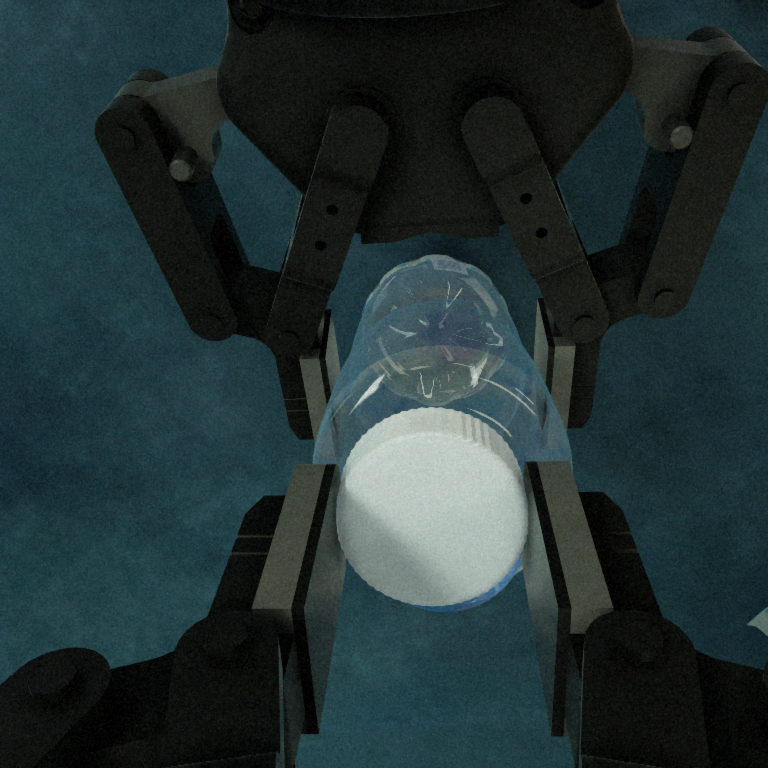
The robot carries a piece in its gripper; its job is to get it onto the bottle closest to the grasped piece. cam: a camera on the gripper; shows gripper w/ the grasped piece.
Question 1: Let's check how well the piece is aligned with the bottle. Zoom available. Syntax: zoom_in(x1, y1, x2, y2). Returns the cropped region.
zoom_in(160, 190, 620, 650)
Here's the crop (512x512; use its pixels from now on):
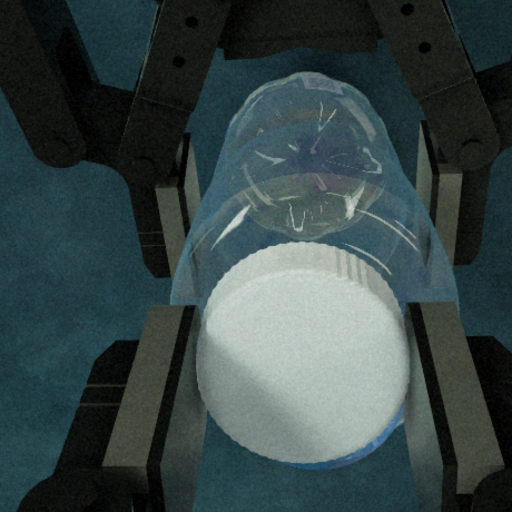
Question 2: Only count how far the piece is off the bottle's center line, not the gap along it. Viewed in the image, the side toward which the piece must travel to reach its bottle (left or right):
Right
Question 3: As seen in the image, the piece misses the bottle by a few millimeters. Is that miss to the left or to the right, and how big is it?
To the left, 2.0 mm
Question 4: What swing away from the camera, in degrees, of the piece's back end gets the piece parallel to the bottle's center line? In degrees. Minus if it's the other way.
-1.0
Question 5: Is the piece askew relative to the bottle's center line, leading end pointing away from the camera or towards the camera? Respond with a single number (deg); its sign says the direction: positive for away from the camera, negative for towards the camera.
-1.0
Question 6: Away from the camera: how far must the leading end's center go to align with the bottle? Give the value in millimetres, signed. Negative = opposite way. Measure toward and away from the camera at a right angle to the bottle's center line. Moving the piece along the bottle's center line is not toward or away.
11.4
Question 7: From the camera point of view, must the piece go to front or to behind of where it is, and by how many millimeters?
To behind, 11.4 mm
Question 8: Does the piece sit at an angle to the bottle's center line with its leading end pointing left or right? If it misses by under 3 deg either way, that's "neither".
neither
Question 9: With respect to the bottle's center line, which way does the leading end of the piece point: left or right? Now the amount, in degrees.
0.3 deg right
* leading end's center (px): x=302, y=337
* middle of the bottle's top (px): x=316, y=395
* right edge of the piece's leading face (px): x=404, y=334
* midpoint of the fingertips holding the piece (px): x=302, y=380
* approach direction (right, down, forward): [0.05, -0.29, 0.96]
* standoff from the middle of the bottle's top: 2.3 mm
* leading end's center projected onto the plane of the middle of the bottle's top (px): x=302, y=330
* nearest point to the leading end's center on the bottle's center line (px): x=317, y=402
